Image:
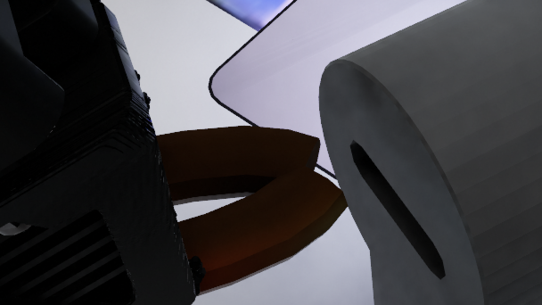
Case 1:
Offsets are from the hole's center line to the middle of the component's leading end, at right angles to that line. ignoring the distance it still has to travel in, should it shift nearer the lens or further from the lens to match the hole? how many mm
further from the lens, 12.7 mm

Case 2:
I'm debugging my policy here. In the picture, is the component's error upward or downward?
Upward

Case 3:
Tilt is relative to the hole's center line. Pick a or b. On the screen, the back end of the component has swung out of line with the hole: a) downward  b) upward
b
